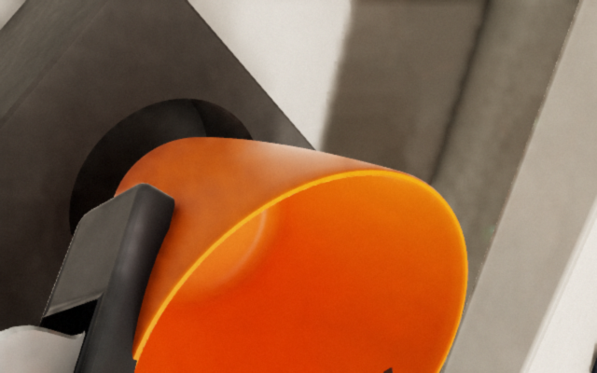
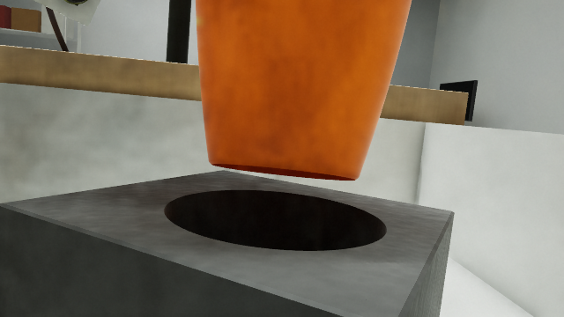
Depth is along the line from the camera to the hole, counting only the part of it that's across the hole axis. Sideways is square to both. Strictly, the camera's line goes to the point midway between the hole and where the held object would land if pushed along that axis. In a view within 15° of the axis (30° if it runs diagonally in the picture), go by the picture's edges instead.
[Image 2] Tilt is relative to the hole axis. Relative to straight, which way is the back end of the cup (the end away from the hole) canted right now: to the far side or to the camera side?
Far side
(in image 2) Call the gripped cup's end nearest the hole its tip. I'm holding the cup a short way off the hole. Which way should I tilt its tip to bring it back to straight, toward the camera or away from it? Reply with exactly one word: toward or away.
away
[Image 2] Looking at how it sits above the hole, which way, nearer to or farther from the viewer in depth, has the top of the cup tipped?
Away from the viewer
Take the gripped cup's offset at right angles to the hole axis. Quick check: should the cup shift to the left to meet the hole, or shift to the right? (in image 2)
It should shift to the left.
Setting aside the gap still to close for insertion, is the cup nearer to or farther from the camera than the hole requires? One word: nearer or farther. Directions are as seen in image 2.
farther
